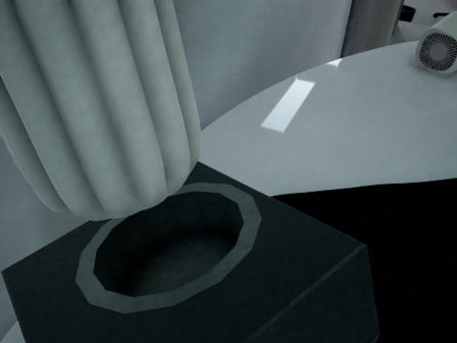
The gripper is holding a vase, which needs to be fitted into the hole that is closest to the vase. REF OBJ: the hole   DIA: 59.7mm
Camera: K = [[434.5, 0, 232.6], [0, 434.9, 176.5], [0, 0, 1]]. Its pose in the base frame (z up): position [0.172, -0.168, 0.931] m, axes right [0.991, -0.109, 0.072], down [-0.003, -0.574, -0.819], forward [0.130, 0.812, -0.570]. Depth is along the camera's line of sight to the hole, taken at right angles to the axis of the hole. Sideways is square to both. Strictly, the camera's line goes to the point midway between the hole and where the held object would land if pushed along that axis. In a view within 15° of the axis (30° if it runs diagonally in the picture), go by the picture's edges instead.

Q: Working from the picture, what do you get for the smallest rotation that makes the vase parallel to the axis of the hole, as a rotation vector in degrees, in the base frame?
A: [0, -5, 0]
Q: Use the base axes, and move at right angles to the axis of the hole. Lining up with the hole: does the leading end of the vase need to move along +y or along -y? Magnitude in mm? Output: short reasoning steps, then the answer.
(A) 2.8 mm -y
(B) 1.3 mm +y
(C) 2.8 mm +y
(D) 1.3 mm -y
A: Move right ≈ 5.0 mm, along [0.91, 0.30, 0.28]
Move farther from the camera ≈ 1.4 mm, along [-0.25, 0.95, -0.19]
y: 5.0 × 0.3 + 1.4 × 0.95 = 2.8 mm
=> C
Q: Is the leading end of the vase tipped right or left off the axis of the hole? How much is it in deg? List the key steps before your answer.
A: Leading end at [127, 181]
50 mm back along its center line: [74, 34]
If it were straight, that would be at [60, 37]
The difference has a component of 14.4 px right
At about 3.6 px/mm, that's 14.4 / 3.6 = 4.0 mm
Its tail end leans asin(4.0 / 50) = 5° that way, so its leading end points left
=> 5 deg left
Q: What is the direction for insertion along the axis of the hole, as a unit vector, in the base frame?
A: [0.32, -0.10, -0.94]
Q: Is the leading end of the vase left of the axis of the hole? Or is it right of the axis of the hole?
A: Left
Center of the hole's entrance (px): [168, 236]
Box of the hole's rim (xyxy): [93, 191, 242, 296]
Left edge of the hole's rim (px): [92, 271]
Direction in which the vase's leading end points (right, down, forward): [0.18, 0.85, 0.50]
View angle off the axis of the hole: 56 deg
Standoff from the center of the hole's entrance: 28.4 mm
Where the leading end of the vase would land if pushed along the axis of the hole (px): [156, 244]
